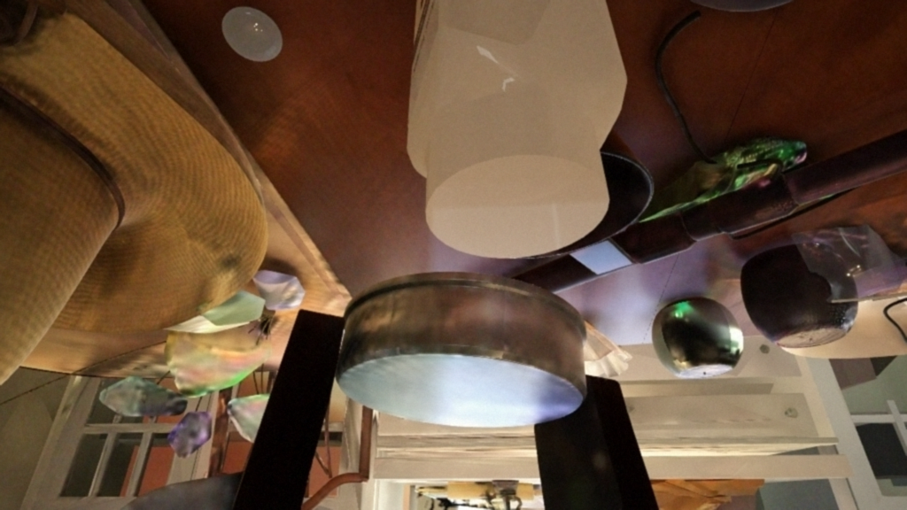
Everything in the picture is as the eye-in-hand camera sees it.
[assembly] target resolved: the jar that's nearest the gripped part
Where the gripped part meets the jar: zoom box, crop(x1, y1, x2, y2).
crop(230, 50, 690, 510)
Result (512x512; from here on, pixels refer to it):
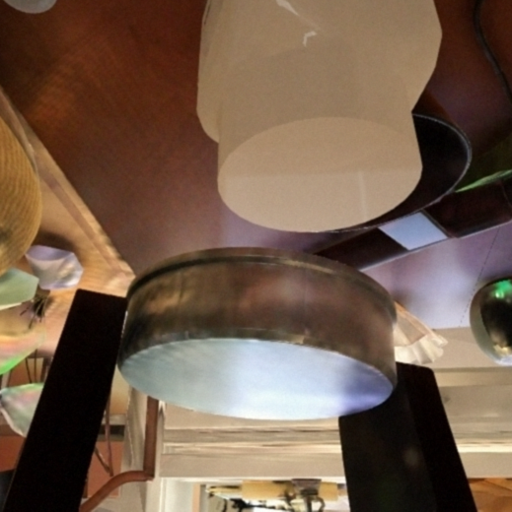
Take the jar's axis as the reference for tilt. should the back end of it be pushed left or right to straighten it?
right
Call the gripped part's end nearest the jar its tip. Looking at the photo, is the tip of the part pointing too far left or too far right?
It's pointing too far right.
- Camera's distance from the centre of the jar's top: 9.7 cm
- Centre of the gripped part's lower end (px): (259, 314)
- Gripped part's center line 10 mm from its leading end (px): (254, 374)
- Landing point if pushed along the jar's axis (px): (257, 186)
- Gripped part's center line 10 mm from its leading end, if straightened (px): (259, 376)
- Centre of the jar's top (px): (317, 184)
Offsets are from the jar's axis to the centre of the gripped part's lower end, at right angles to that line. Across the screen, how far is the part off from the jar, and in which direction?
11 mm to the left
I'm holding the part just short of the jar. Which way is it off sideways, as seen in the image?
Left.
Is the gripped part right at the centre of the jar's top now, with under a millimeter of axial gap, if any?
No
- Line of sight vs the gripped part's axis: 67°
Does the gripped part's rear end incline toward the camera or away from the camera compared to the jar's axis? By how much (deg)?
Toward, 5°
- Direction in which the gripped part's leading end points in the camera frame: [0.08, -0.84, 0.54]
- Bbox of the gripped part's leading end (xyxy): [127, 245, 395, 359]
